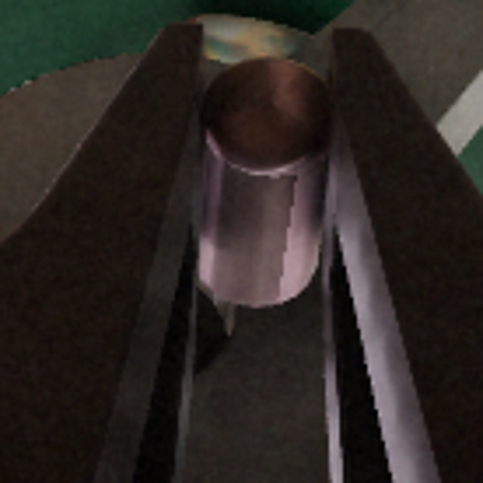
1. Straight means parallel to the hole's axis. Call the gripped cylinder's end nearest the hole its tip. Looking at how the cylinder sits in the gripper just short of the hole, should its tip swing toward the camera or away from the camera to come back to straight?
Its tip should swing 10.0° away from the camera.
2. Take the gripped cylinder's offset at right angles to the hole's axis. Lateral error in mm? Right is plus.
9 mm
